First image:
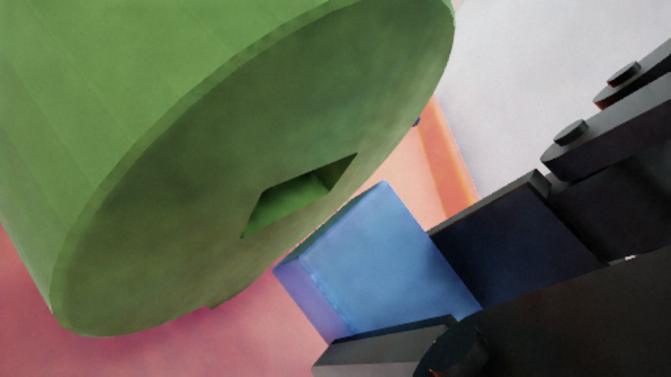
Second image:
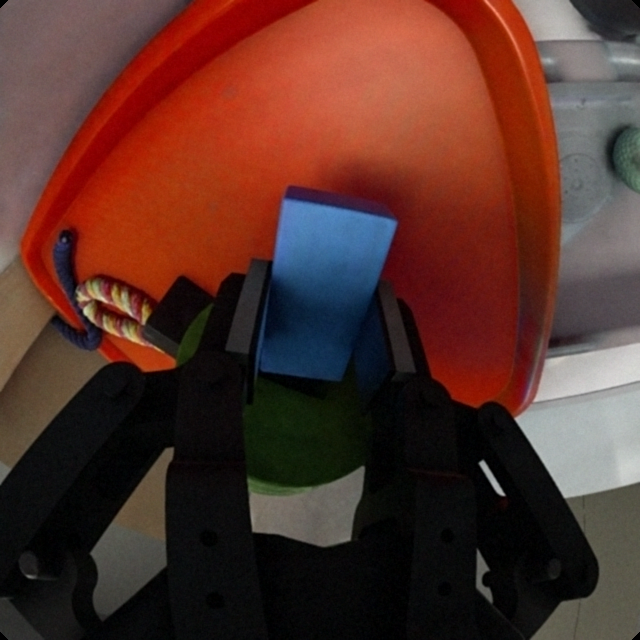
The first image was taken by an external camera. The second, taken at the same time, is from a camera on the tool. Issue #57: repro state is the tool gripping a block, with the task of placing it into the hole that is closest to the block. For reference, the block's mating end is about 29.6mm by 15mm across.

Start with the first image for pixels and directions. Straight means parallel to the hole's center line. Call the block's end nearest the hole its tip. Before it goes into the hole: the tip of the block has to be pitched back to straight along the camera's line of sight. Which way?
Away from the lens
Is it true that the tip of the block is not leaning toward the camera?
No
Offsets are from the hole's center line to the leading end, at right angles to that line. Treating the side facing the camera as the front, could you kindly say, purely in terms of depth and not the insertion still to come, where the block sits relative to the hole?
In front of it
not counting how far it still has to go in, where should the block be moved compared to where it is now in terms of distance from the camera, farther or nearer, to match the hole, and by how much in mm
farther, 3 mm
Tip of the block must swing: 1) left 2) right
1
